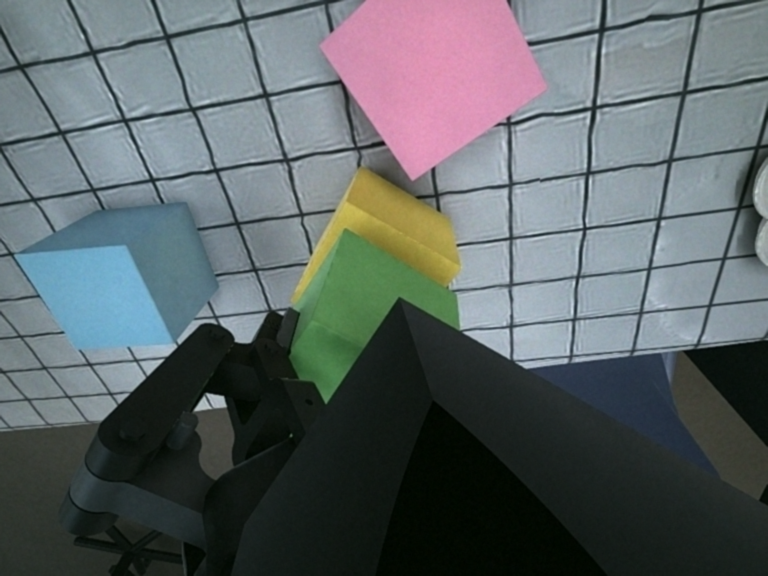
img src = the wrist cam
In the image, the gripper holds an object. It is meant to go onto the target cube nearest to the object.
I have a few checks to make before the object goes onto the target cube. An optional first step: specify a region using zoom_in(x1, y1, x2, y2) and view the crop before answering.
zoom_in(240, 120, 530, 410)
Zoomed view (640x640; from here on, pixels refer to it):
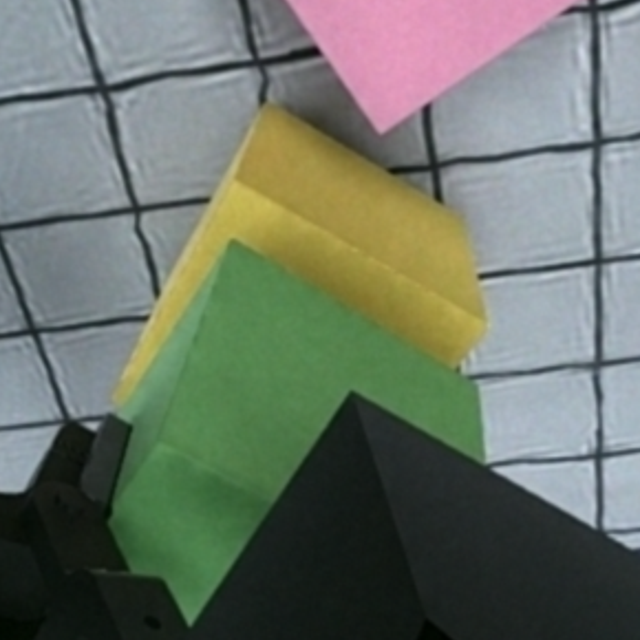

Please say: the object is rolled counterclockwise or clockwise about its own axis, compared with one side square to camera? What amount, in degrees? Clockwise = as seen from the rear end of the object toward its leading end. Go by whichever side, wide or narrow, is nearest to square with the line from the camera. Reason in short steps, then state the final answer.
Across its leading end, its midline runs from (163, 342) to (395, 469)
Square to the camera, that would run from (149, 382) to (416, 434)
So it's rolled about 22° clockwise
Answer: clockwise, 22°

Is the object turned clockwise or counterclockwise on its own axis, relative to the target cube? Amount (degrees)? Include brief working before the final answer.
Across its leading end, its midline runs from (163, 342) to (395, 469)
Matched to the target cube, that would run from (160, 346) to (398, 466)
So it's rolled about 2° clockwise
Answer: clockwise, 2°

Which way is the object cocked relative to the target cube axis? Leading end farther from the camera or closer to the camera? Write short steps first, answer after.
If it were straight, the object would be seen about 34° from end-on
It's seen about 38° from end-on
Its rear end leans 38 - 34 = 4° farther from the camera, so its leading end points closer to the camera
Answer: closer

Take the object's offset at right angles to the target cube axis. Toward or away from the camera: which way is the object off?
Away from the camera

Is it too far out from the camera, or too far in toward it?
Too far out from the camera, 10.2 mm.
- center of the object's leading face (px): (283, 408)
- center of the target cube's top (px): (292, 366)
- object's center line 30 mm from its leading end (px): (267, 489)
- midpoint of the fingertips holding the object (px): (251, 530)
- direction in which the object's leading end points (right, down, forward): [0.09, -0.58, 0.81]
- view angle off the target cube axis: 32°
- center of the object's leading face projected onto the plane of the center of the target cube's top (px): (285, 399)
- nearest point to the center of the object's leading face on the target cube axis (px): (291, 375)
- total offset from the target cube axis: 10.2 mm
